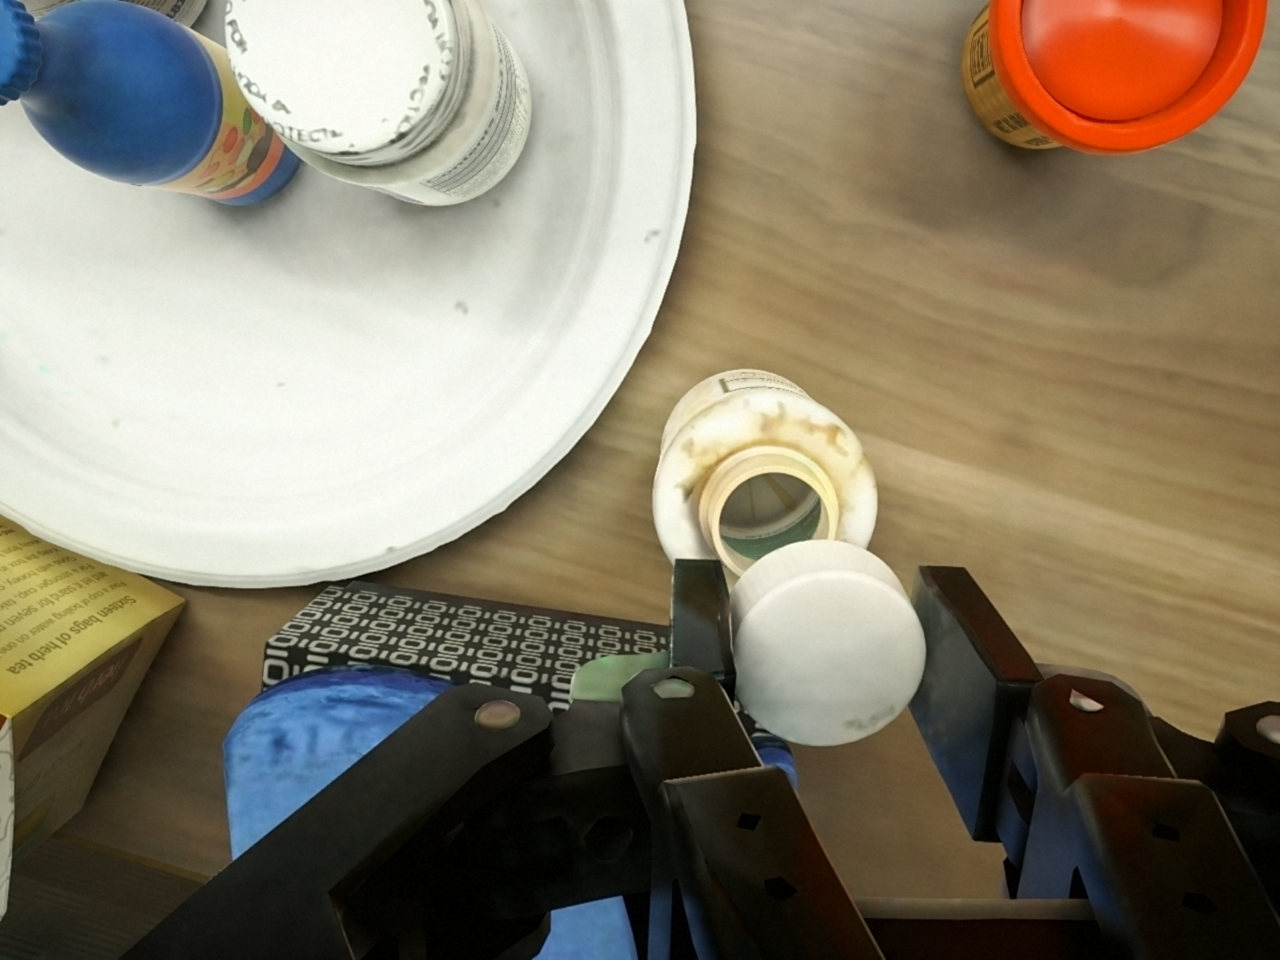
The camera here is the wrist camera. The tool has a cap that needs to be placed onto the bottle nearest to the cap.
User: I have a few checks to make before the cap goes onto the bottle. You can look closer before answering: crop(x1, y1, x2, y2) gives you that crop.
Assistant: crop(640, 390, 1030, 780)
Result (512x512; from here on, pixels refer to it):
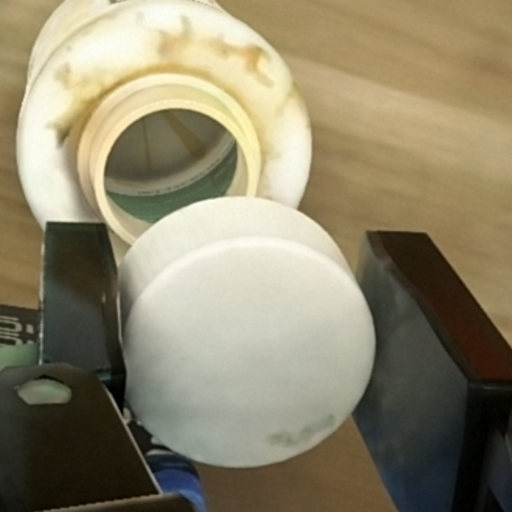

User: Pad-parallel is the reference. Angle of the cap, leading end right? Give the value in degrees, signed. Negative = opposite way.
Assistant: -1

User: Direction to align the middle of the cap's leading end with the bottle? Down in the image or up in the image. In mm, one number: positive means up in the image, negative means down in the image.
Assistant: 8

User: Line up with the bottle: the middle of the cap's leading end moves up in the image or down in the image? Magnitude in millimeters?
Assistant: 8 mm up

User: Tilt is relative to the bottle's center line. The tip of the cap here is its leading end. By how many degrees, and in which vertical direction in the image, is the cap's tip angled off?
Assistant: 9° up

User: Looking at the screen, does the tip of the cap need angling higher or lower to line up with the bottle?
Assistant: Lower

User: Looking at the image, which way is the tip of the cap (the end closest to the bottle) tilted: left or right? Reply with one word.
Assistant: left

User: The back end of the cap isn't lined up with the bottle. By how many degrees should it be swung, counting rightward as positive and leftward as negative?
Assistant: -3°

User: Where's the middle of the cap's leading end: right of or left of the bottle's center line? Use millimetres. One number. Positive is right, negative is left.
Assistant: 3

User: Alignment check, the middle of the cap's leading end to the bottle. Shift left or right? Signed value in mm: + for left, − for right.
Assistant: 3

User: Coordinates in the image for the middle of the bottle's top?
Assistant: (175, 179)

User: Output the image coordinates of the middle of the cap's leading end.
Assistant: (229, 310)

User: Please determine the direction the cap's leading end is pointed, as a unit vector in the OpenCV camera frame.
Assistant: [-0.02, -0.32, 0.95]

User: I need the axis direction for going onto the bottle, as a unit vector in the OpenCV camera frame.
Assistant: [0.03, -0.17, 0.98]

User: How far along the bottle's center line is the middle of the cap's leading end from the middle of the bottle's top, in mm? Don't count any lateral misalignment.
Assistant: Unclear when looking along the axis: about 23 to 44 mm. A side view would help.

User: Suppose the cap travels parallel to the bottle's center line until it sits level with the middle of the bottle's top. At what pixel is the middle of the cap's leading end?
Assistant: (201, 236)
